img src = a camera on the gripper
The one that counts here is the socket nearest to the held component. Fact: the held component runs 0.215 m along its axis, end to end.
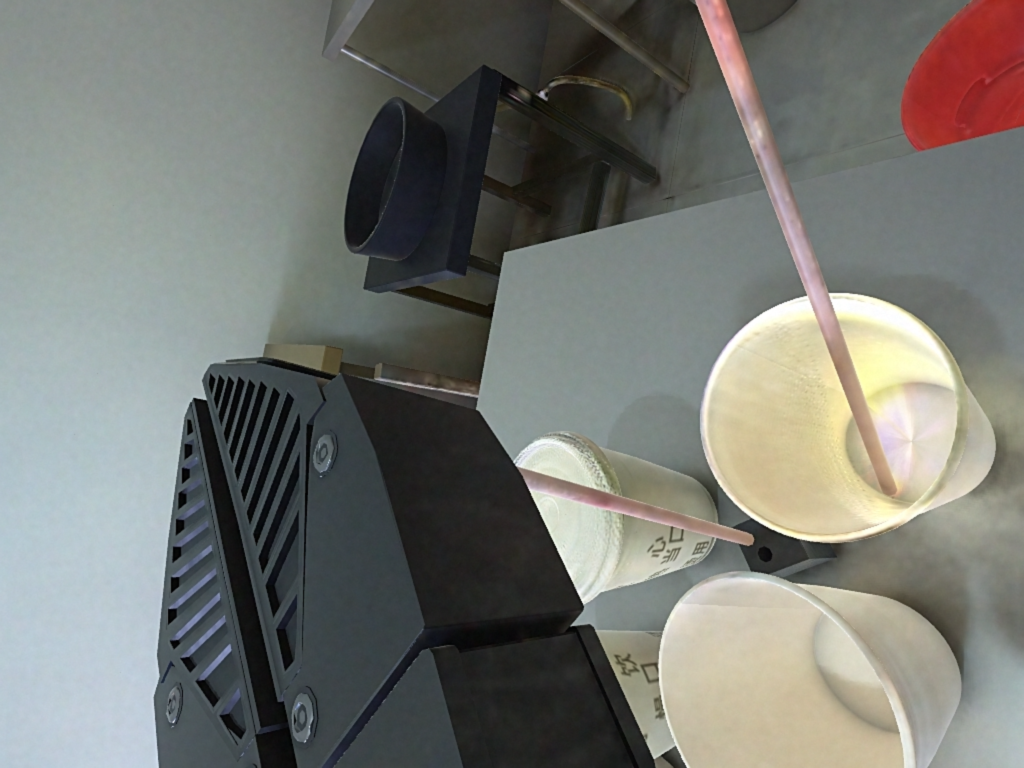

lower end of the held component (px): (748, 539)
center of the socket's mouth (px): (765, 554)
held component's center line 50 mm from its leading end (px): (690, 523)
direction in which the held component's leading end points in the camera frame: [0.74, 0.31, 0.61]
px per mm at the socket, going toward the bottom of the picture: 2.3
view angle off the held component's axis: 25°
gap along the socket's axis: 10 mm
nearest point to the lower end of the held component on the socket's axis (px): (753, 554)
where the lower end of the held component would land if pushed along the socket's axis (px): (760, 539)
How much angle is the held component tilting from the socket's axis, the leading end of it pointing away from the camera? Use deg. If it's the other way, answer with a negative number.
6
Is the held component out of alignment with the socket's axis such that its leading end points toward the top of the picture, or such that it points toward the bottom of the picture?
down
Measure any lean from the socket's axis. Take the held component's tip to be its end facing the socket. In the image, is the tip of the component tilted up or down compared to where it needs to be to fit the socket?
down
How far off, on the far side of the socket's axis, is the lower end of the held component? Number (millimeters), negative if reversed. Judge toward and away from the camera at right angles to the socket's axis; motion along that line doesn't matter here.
1
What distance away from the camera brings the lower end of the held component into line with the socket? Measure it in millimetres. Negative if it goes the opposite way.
-1
